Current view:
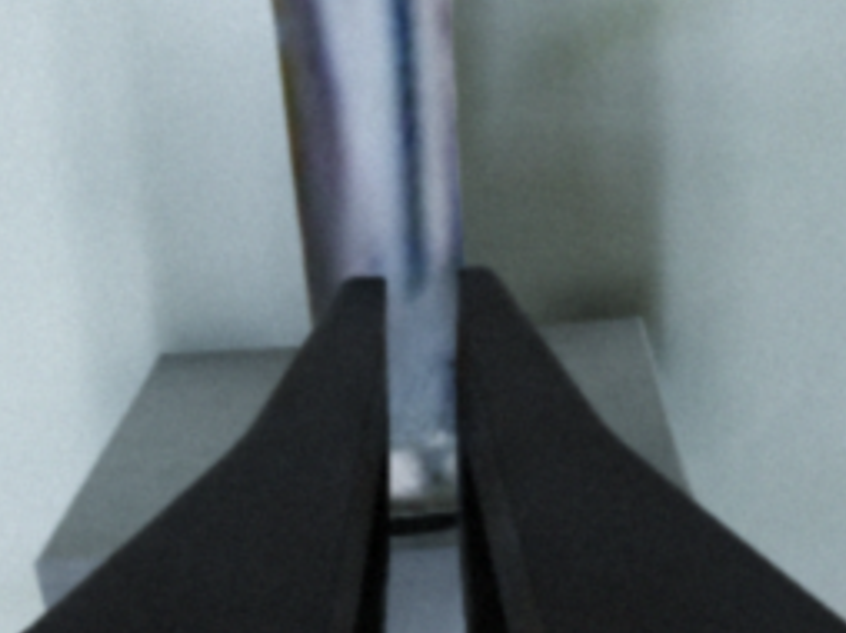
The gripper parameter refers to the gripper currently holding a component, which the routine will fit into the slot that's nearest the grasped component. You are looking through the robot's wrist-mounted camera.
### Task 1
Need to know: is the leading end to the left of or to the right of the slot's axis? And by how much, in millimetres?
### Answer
0 mm
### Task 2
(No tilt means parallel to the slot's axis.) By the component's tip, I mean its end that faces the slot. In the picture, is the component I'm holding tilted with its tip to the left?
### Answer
Yes
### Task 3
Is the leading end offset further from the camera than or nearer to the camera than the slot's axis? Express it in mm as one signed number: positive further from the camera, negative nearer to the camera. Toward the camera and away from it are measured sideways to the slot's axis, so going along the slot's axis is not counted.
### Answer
-5
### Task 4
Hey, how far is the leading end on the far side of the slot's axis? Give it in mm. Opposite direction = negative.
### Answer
-5
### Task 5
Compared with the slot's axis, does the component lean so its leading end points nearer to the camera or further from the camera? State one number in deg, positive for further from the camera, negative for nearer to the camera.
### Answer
+15
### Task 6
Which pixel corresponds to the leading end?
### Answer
(409, 519)
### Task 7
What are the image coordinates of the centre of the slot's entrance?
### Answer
(413, 521)
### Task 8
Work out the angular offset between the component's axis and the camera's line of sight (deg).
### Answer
45°
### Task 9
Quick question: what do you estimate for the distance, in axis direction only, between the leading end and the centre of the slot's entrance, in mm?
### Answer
3 mm
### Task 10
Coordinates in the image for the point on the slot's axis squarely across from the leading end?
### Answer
(410, 496)
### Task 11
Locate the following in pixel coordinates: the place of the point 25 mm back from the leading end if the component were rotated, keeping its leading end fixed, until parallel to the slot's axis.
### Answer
(379, 284)
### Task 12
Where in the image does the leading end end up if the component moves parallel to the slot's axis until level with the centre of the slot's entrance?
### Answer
(412, 544)
